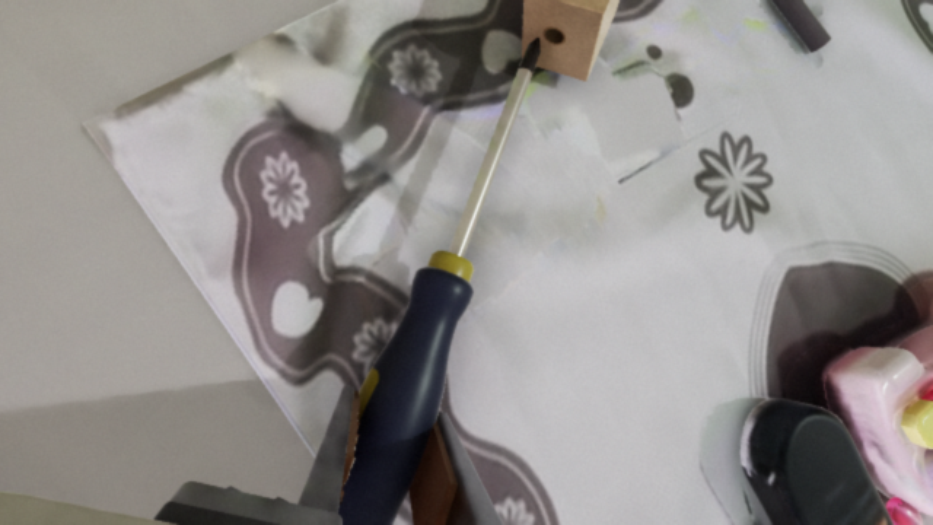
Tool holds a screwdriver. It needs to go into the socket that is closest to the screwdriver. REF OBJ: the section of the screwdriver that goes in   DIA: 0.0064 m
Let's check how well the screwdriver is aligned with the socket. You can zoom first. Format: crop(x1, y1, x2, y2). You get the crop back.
crop(480, 0, 630, 150)
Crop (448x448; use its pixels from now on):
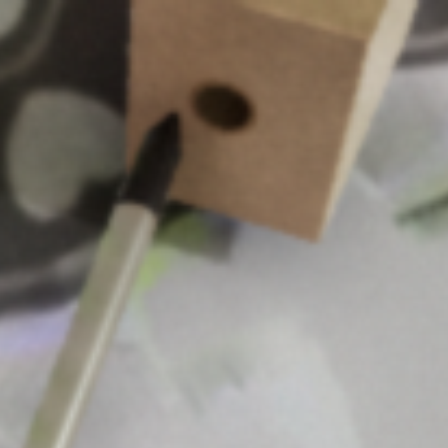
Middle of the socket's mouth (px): (223, 107)
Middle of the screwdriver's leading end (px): (174, 115)
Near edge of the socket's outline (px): (232, 88)
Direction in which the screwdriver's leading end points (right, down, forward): [0.35, -0.92, 0.19]
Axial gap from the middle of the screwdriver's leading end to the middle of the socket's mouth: 2.1 mm
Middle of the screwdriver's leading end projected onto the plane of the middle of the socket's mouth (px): (179, 103)
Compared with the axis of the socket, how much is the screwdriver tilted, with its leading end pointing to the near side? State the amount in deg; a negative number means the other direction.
-1
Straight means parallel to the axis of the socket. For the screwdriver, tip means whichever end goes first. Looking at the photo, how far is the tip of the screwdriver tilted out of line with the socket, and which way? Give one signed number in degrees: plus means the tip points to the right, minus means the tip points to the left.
-3°
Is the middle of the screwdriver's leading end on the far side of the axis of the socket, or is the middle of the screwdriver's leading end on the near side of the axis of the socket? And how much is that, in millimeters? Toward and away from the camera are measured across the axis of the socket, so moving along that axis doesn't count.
Far side, 2.9 mm
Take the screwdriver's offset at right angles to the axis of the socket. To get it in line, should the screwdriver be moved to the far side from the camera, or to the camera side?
To the camera side, 2.9 mm.
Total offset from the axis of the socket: 6.4 mm
